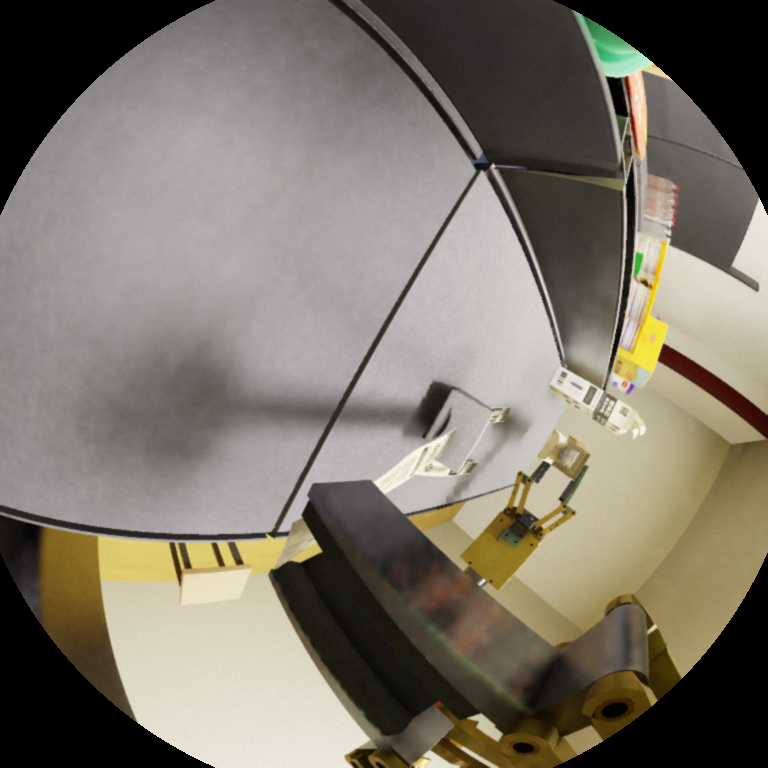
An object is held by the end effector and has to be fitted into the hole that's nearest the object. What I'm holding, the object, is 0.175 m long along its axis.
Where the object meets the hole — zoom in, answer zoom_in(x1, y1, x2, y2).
zoom_in(410, 390, 520, 500)
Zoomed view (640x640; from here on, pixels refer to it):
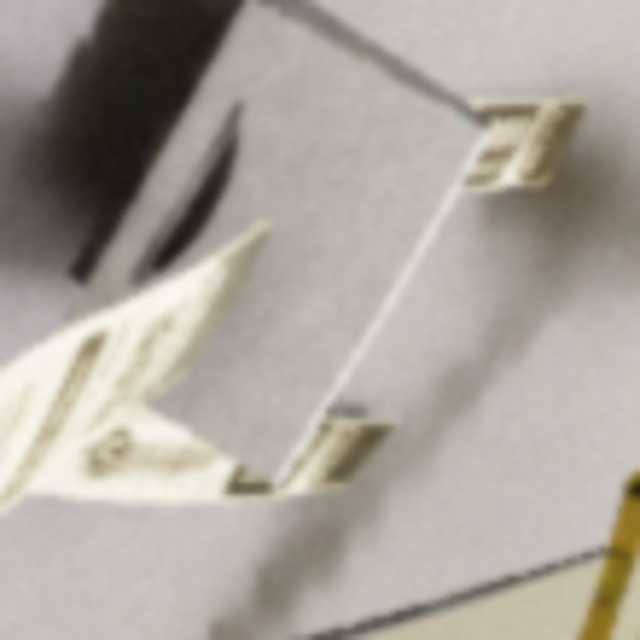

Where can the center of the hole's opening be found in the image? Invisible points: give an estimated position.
[198, 201]

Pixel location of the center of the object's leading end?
[232, 298]

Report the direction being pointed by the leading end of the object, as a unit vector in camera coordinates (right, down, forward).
[0.47, -0.01, 0.88]

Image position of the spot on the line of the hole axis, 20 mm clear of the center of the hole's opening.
[171, 215]

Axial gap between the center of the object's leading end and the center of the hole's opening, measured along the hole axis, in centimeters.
Can't tell exactly from nearly end-on: roughly 0.20 to 2.80 cm. A look from the side would settle it.

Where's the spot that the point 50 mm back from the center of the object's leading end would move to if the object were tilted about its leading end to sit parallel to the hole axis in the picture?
[161, 364]

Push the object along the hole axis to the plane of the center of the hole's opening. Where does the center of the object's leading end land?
[241, 290]

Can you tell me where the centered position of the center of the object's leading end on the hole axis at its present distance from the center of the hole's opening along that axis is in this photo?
[188, 206]

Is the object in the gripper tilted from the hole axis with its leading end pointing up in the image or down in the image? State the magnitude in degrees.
Up, 3 degrees

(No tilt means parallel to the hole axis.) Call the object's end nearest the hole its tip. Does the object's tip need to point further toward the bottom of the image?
Yes

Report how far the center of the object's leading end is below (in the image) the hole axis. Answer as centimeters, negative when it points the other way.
1.27

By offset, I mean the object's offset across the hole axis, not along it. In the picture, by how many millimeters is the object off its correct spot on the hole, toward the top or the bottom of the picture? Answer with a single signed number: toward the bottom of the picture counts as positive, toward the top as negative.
+12.7 mm
